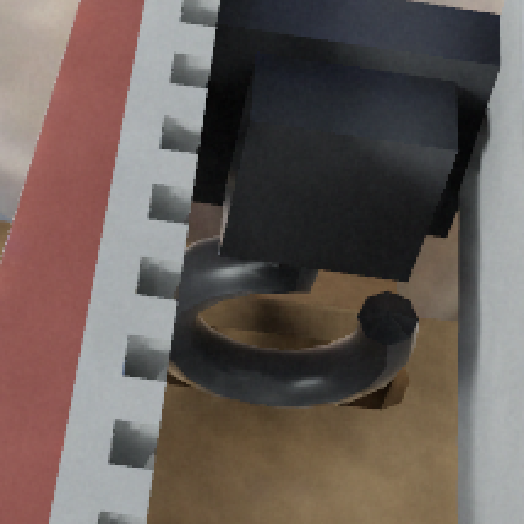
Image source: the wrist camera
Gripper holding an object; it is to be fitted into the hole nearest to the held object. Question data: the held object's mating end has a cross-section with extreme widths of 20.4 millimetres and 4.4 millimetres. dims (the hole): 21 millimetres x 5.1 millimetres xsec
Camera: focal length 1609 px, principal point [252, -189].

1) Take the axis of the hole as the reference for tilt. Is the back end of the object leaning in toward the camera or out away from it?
away
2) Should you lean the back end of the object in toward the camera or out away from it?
toward
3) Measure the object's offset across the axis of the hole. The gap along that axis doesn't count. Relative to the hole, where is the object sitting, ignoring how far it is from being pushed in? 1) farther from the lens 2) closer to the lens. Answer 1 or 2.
2
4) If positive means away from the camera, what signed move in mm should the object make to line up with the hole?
+3.3 mm
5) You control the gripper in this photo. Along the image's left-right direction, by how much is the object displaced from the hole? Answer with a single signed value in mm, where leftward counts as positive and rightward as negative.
+1.0 mm
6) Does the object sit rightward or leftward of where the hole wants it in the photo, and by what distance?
Leftward, 1.0 mm
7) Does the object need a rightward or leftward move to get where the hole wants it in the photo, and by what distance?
Rightward, 1.0 mm
